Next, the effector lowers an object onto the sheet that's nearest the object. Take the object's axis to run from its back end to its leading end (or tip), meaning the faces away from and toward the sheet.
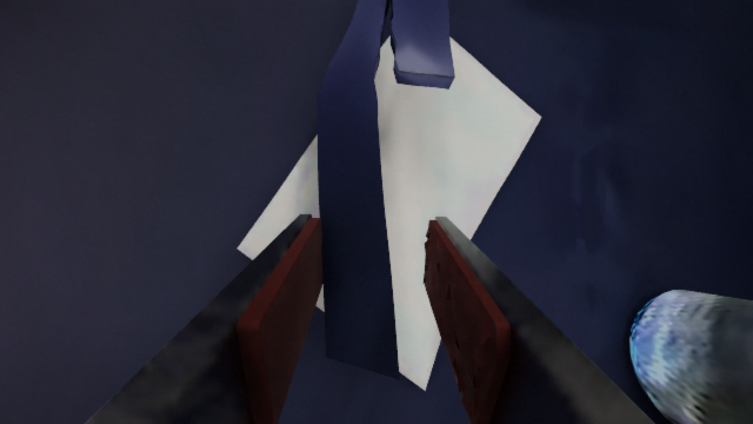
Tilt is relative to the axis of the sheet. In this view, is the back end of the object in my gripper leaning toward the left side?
Yes
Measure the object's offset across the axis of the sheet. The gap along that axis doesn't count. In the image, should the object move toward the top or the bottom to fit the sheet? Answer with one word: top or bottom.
bottom
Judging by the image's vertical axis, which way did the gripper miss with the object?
Up
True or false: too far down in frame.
False
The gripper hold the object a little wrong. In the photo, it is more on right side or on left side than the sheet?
Left side
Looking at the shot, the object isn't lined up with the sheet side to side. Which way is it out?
Left
